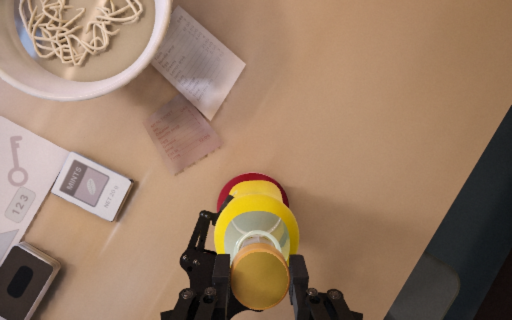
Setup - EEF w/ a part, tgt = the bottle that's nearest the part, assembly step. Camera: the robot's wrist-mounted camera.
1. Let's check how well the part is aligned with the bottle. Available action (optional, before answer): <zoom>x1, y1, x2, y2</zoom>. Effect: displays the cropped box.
<zoom>210, 200, 330, 320</zoom>
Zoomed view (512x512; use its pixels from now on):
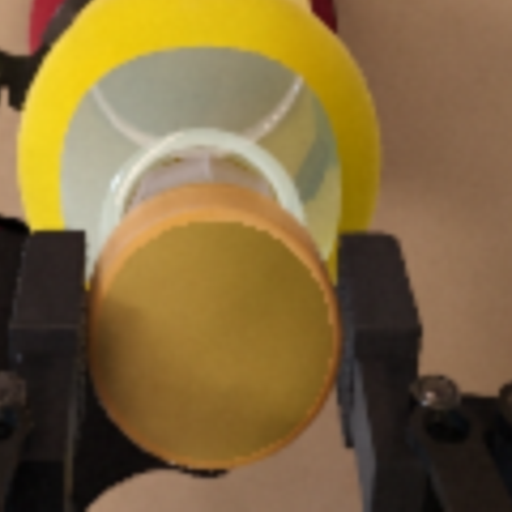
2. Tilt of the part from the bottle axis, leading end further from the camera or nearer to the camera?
further
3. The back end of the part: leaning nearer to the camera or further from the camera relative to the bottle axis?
nearer
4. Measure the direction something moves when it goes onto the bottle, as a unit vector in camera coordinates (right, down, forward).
[-0.01, -0.02, 1.00]
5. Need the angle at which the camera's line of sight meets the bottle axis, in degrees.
17°
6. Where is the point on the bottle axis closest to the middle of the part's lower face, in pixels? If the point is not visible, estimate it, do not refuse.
[208, 327]
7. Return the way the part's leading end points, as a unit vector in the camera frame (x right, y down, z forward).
[-0.03, 0.08, 1.00]
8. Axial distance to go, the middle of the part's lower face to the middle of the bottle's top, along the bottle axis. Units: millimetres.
28 mm
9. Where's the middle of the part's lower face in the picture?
[209, 306]
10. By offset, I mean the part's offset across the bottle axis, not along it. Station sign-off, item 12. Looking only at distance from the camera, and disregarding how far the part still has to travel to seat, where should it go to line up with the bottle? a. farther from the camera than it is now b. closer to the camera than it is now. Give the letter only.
a
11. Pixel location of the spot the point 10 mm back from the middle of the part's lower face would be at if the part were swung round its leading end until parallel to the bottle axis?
[211, 334]
